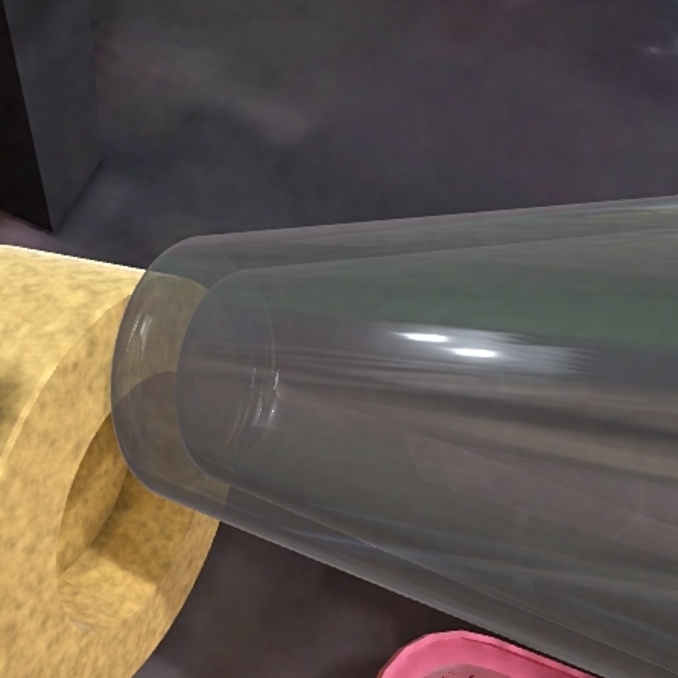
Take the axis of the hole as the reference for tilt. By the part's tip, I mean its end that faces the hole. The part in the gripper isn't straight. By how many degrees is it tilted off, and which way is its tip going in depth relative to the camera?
7°, tip away from the camera
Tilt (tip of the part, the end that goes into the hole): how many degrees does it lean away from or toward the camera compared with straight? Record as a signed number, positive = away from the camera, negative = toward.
7°
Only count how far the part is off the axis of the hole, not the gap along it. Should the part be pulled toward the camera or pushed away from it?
pushed
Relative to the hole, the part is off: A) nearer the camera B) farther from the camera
A
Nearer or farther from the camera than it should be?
nearer
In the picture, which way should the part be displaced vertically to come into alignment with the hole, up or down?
Down
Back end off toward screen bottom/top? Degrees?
Toward screen top, 4°
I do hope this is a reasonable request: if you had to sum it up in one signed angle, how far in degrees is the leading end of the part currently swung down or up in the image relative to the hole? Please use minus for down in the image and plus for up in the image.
-4°
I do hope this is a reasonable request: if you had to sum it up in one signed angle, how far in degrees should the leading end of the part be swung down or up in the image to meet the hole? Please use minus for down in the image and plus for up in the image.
+4°
